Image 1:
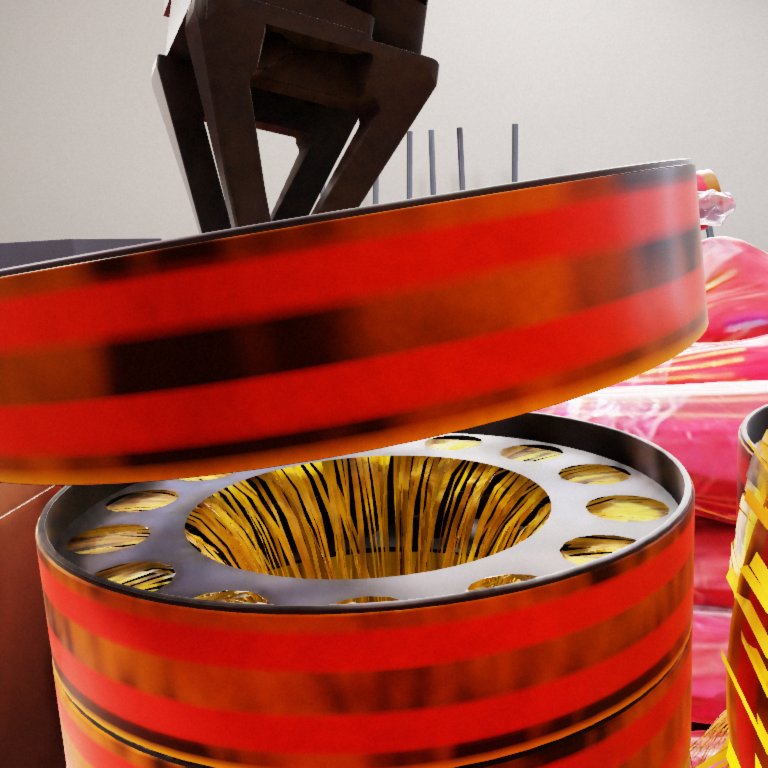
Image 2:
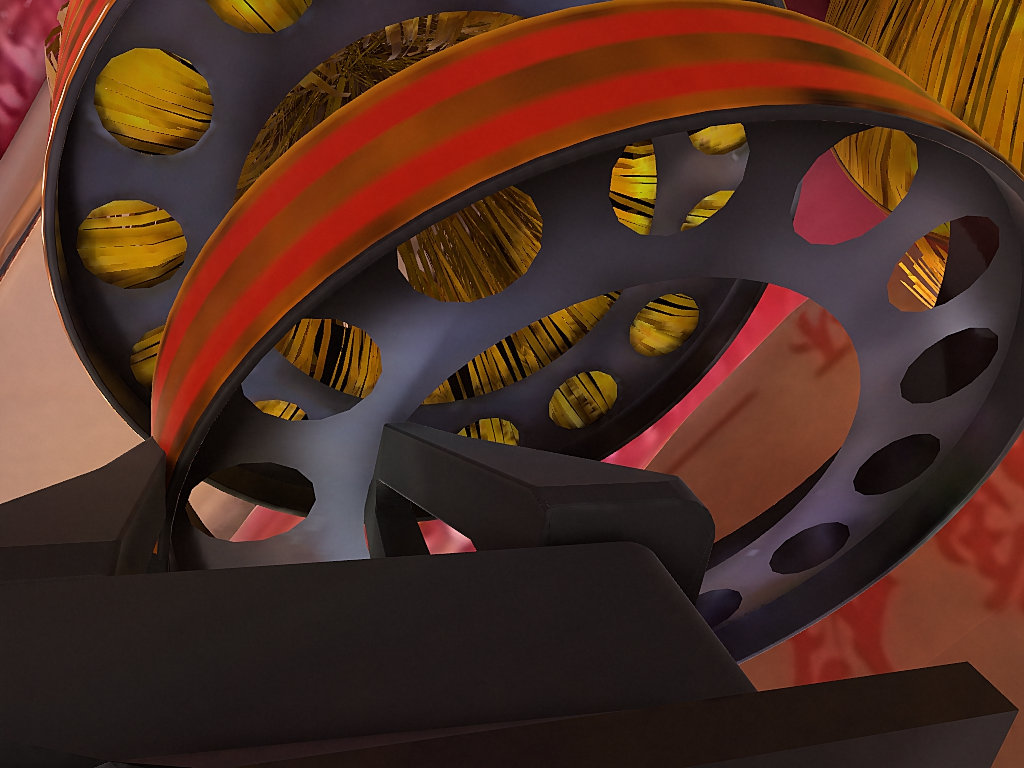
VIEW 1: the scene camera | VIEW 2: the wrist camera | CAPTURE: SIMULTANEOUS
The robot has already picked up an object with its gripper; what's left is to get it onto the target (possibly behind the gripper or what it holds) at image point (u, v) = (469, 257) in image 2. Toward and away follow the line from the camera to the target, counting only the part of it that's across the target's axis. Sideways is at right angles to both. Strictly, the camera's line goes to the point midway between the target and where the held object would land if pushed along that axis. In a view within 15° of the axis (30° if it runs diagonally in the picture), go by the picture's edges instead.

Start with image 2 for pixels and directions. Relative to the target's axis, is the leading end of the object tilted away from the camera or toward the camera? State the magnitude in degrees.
toward, 4°

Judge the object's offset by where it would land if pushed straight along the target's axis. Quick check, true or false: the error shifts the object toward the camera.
False

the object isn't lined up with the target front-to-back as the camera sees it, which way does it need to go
forward, toward the camera

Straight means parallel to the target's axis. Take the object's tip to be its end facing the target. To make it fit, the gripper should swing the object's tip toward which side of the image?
Left

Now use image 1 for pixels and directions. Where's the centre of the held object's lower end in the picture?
(331, 361)

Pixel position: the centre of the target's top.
(366, 469)

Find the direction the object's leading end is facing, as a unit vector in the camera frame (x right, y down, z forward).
[0.16, 0.97, 0.20]

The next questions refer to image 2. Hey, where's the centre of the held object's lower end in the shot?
(582, 399)

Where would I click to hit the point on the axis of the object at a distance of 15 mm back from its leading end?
(607, 453)

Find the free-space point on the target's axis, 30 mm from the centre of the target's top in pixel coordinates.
(513, 337)

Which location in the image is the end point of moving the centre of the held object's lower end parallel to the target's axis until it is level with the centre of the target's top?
(529, 309)

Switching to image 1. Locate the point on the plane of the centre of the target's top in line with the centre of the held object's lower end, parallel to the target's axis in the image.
(341, 495)
